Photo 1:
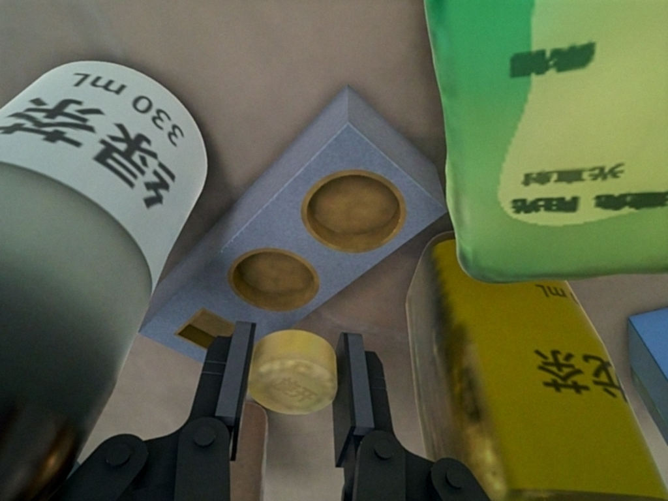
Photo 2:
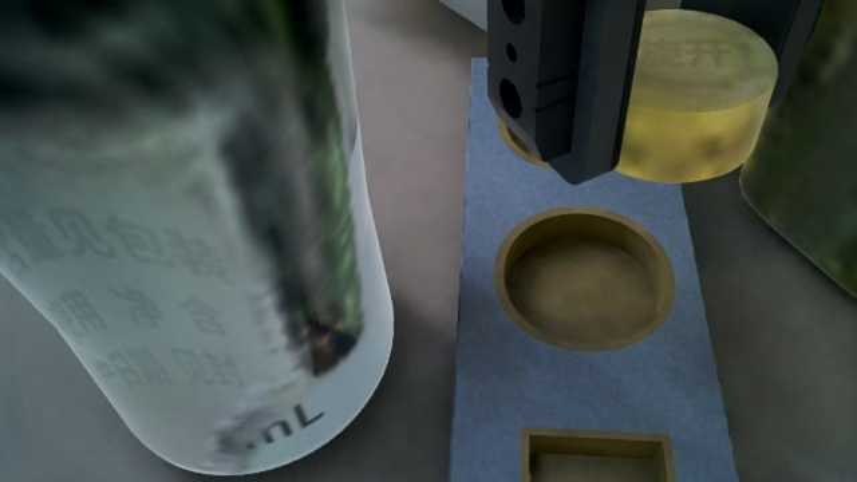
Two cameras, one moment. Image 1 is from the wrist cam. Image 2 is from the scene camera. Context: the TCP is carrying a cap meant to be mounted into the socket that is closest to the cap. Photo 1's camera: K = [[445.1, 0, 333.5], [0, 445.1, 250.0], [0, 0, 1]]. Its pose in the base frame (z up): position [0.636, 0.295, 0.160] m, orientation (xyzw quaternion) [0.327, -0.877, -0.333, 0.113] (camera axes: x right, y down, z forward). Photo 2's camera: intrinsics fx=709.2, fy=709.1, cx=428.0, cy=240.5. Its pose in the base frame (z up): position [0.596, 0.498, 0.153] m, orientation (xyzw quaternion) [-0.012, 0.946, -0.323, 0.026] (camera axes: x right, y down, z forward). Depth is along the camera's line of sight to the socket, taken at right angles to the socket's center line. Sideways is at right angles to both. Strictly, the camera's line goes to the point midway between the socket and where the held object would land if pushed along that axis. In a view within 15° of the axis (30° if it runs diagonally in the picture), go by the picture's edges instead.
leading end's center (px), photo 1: (293, 356)
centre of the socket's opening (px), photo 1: (273, 281)
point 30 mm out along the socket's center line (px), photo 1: (263, 341)
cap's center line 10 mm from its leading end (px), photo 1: (291, 380)
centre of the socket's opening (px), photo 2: (583, 274)
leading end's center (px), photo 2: (662, 127)
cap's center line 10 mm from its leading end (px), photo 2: (673, 79)
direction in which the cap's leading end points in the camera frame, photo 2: [0.07, 0.67, 0.74]
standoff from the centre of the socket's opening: 35 mm
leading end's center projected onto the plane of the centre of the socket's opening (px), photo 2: (626, 251)
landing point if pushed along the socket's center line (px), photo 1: (301, 284)
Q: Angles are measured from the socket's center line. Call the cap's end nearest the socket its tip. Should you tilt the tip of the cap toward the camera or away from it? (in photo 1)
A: toward
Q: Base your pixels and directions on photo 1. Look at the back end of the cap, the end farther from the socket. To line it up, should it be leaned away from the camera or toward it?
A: Away
